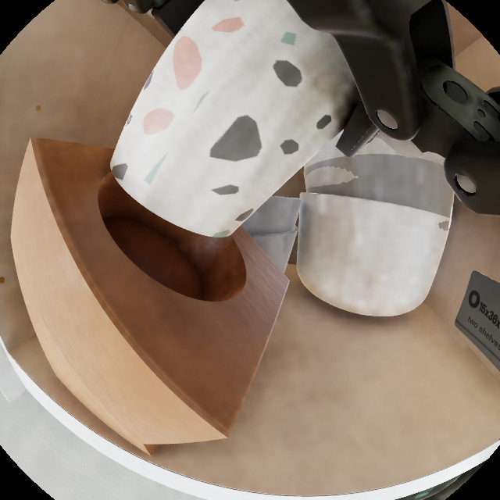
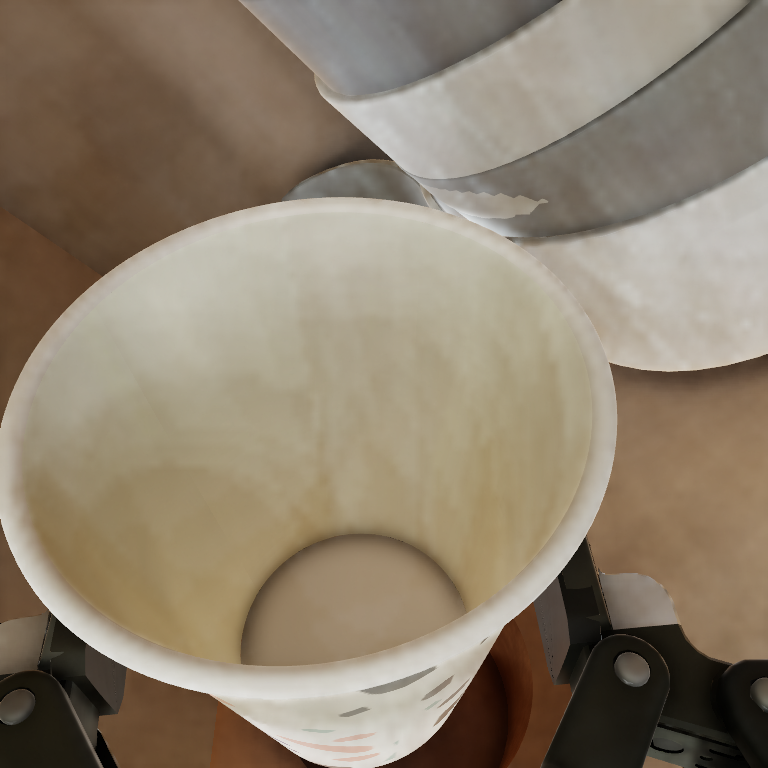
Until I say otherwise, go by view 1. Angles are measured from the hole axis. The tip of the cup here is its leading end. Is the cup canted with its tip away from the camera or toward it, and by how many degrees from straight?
Tip toward the camera, 2°

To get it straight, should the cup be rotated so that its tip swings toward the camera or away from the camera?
Away from the camera

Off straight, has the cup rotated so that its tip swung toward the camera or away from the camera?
Toward the camera

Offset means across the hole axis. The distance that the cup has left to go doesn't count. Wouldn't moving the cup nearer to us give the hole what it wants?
Yes

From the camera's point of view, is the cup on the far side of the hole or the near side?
The far side

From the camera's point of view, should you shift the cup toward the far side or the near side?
The near side

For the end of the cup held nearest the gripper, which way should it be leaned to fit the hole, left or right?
right

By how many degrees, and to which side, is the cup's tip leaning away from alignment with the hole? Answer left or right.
6 degrees, right

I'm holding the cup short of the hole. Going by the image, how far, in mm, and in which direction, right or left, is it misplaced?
10.6 mm, left
